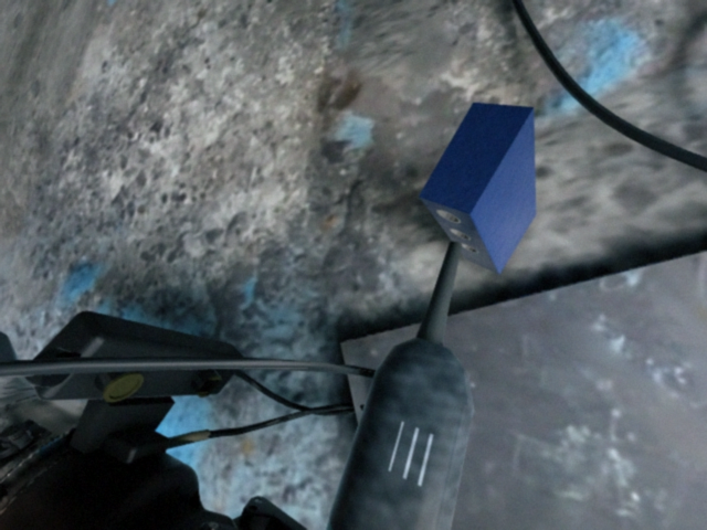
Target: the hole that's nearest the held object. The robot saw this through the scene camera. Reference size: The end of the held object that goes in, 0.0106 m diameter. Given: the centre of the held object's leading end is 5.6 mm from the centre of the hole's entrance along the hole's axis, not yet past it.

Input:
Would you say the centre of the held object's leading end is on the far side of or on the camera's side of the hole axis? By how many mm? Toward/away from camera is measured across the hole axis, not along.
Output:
Unclear from this view: somewhere between 2.0 mm to the far side and 14.0 mm to the far side. I'd look again from closer, or from another side.
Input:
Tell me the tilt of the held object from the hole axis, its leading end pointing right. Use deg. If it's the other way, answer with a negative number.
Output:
-13
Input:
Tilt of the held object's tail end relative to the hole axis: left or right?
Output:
Right
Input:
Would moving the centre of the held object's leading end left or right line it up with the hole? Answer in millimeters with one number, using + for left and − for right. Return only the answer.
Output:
0.9
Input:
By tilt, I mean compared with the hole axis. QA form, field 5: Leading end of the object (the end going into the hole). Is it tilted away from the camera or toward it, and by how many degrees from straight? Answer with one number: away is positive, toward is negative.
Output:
18°
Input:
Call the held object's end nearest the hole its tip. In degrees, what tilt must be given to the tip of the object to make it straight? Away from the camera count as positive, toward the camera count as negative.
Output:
-18°
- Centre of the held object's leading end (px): (455, 244)
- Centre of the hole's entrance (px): (459, 234)
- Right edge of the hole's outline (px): (469, 238)
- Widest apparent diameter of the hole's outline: 20 px
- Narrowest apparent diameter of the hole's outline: 4 px
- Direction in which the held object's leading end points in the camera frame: [0.35, -0.88, 0.31]
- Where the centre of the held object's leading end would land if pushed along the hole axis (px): (460, 236)
